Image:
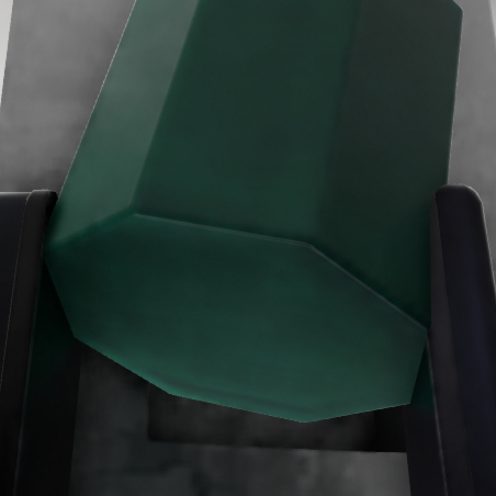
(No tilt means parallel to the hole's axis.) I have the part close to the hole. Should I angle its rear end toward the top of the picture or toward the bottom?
Bottom

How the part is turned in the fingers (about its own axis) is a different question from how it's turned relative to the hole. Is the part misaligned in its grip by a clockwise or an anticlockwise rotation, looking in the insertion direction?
Clockwise

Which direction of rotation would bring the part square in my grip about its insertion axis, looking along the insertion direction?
Counterclockwise

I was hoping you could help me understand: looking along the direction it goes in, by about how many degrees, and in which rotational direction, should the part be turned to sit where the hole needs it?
14° counterclockwise

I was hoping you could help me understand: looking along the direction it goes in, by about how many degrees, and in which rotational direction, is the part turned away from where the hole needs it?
14° clockwise

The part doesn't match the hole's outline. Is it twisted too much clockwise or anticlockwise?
clockwise

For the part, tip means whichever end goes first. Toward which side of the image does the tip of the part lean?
Right

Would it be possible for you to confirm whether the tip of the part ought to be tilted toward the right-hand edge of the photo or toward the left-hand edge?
It ought to be tilted toward the left-hand edge.

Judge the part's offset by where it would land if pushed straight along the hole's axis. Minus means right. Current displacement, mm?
6 mm

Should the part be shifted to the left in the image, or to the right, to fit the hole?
It should be shifted to the right.

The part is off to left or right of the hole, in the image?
Left
